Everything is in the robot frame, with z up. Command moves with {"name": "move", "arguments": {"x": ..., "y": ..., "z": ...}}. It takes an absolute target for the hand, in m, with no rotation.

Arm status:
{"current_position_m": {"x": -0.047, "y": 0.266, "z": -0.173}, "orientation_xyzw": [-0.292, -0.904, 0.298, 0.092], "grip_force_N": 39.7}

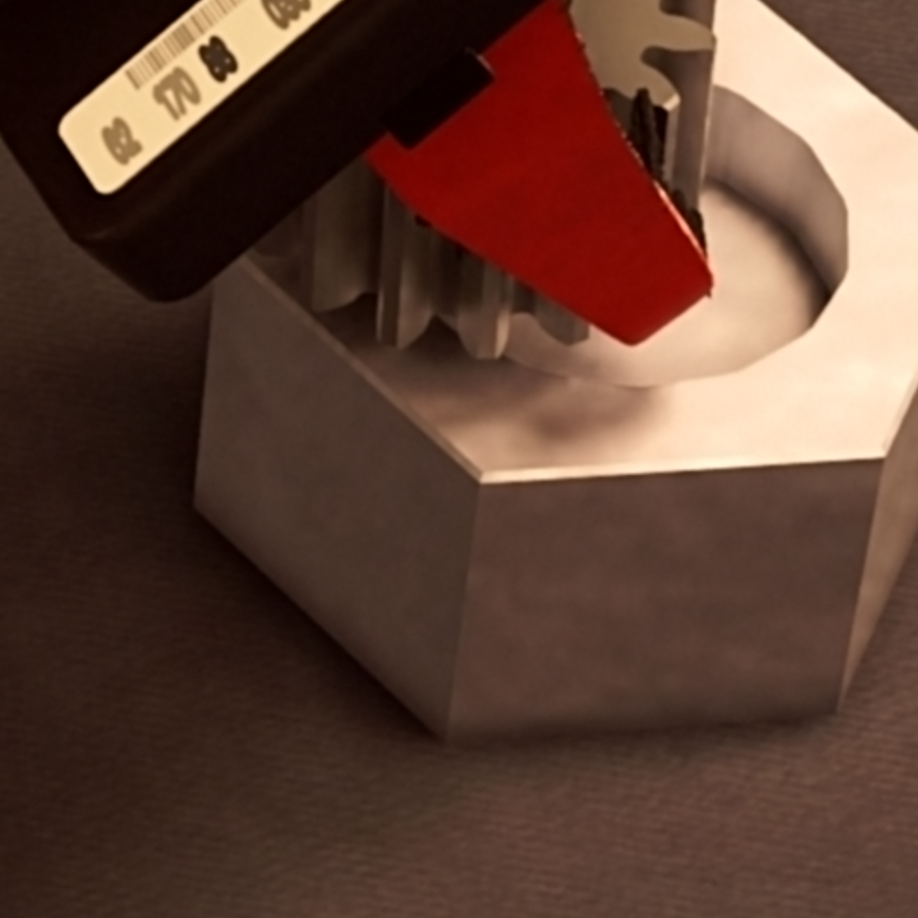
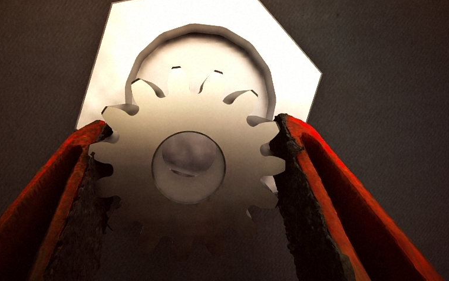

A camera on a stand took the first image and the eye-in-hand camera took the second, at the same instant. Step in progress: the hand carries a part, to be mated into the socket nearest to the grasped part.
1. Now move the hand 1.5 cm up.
{"name": "move", "arguments": {"x": -0.047, "y": 0.266, "z": -0.158}}
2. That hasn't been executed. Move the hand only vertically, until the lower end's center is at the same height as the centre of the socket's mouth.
{"name": "move", "arguments": {"x": -0.047, "y": 0.266, "z": -0.178}}
